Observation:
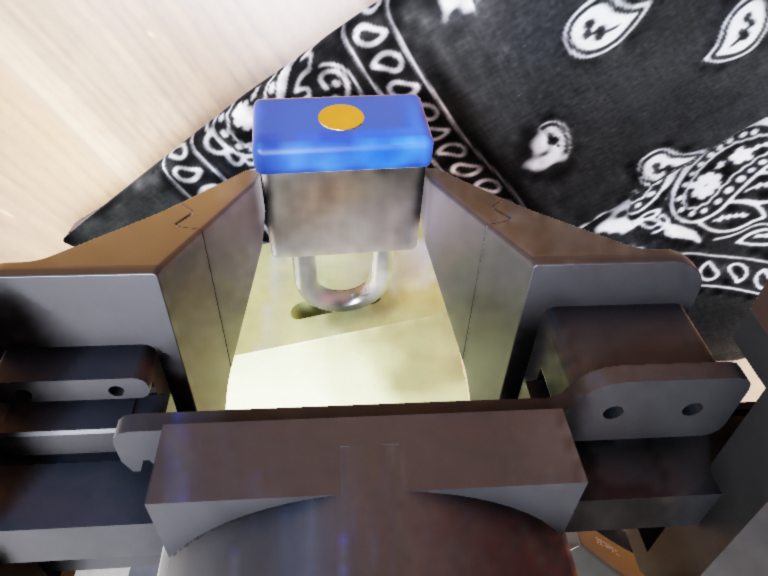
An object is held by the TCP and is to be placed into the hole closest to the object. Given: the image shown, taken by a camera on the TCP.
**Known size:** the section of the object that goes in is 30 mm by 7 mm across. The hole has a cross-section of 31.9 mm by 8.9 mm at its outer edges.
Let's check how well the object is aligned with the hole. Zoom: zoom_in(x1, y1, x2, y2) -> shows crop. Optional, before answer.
zoom_in(210, 60, 540, 390)
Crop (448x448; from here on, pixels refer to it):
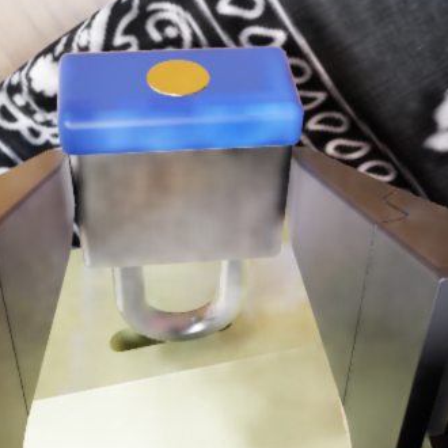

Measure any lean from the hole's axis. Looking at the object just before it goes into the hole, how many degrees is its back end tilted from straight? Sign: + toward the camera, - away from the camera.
+14.3°

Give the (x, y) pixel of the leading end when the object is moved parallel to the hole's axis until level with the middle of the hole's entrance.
(184, 343)

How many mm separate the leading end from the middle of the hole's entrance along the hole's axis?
2.2 mm

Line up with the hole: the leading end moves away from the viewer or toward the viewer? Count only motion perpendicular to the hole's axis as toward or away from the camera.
Away

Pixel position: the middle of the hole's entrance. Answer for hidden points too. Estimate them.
(171, 330)

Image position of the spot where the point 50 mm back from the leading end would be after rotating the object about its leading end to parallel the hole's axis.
(116, 151)

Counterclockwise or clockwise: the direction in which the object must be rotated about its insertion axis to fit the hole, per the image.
clockwise

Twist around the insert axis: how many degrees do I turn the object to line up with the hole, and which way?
3.9°, clockwise

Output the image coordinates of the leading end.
(181, 336)

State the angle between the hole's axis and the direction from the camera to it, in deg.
53.4°

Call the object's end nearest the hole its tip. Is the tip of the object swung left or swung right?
It's swung left.

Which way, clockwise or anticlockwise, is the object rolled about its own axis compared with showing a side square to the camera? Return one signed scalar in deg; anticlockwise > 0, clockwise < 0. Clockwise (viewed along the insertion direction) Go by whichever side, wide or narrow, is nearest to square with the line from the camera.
4.2

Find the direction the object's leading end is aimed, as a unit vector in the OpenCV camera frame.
[-0.04, 0.67, 0.74]
